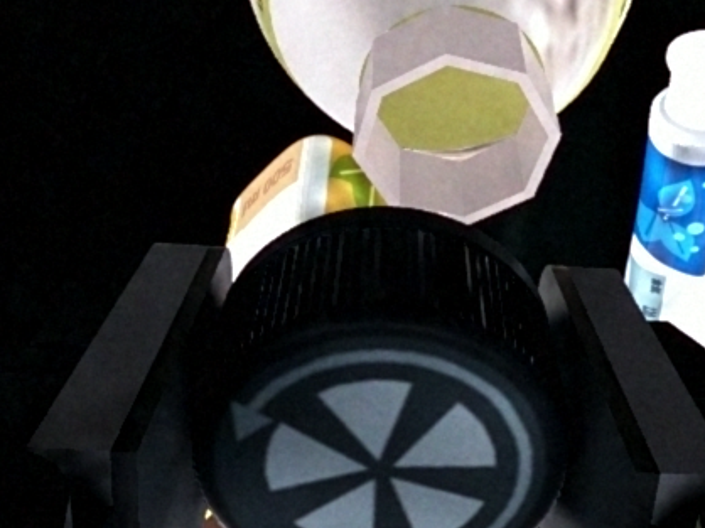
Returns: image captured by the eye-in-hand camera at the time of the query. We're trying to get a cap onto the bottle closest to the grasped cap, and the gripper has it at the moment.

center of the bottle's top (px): [456, 146]
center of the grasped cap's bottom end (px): [385, 349]
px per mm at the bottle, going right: 8.1
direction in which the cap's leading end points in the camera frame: [-0.03, -0.51, 0.86]
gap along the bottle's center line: 35.2 mm
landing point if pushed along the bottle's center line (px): [391, 140]
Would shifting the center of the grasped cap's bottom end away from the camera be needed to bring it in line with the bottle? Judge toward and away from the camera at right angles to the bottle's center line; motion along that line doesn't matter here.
yes
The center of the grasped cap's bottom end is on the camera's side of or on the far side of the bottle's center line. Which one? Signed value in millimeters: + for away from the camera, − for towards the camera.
-1.0
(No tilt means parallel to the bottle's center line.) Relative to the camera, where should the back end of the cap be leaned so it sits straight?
Away from the camera
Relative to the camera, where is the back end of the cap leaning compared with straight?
Toward the camera
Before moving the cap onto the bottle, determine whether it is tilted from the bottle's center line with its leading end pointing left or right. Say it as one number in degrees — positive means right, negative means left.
0
